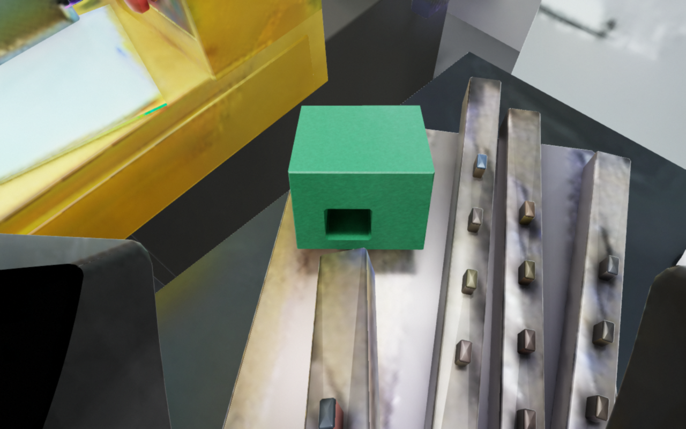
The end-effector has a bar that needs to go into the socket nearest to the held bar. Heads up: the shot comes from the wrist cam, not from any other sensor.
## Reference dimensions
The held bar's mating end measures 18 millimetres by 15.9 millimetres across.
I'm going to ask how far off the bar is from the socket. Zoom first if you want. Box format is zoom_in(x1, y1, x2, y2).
zoom_in(190, 119, 500, 429)
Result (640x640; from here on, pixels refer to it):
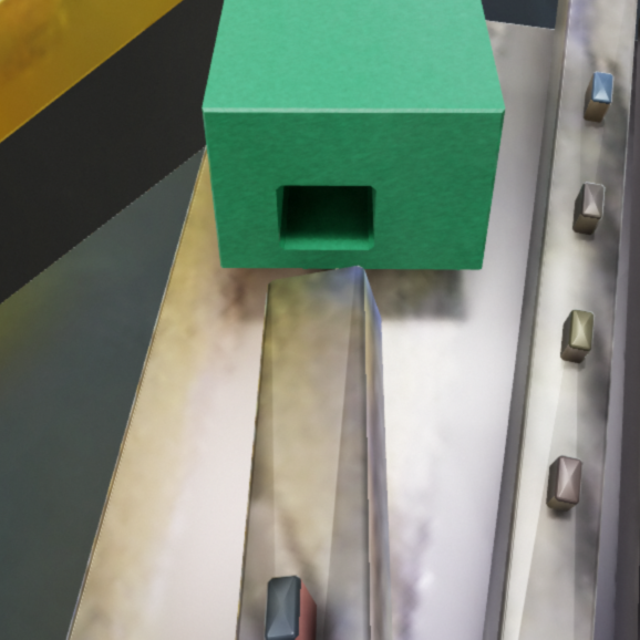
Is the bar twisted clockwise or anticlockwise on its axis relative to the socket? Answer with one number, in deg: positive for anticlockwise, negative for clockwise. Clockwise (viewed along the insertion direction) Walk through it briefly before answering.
Across its leading end, its midline runs from [278, 305] to [372, 290]
Matched to the socket, that would run from [276, 297] to [374, 298]
So it's rolled about 15° anticlockwise
Answer: 15
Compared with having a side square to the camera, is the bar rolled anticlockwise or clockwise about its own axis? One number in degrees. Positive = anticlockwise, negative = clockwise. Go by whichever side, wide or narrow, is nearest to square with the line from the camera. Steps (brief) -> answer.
Across its leading end, its midline runs from [278, 305] to [372, 290]
Square to the camera, that would run from [276, 296] to [374, 299]
So it's rolled about 16° anticlockwise
Answer: 16
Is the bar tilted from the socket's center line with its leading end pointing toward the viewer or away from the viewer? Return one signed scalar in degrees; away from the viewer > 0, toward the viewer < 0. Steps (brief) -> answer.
Leading end at [325, 298]
50 mm back along its center line: [318, 558]
If it were straight, that would be at [318, 555]
The difference has a component of 2.7 px away from the viewer
At about 3.49 px/mm, that's 2.7 / 3.49 = 0.8 mm
Its back end leans asin(0.8 / 50) = 1° that way, so its leading end points toward the viewer
Answer: -1
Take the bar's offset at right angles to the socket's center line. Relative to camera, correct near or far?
Near
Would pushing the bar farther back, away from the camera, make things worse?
Yes
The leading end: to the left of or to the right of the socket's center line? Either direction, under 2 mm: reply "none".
none
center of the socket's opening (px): [326, 218]
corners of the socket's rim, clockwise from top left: [275, 185], [376, 185], [374, 250], [279, 249]
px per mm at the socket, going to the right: 5.1
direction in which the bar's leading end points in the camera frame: [0.03, -0.67, 0.75]
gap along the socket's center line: 17.0 mm
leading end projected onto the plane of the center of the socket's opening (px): [326, 235]
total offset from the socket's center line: 4.4 mm
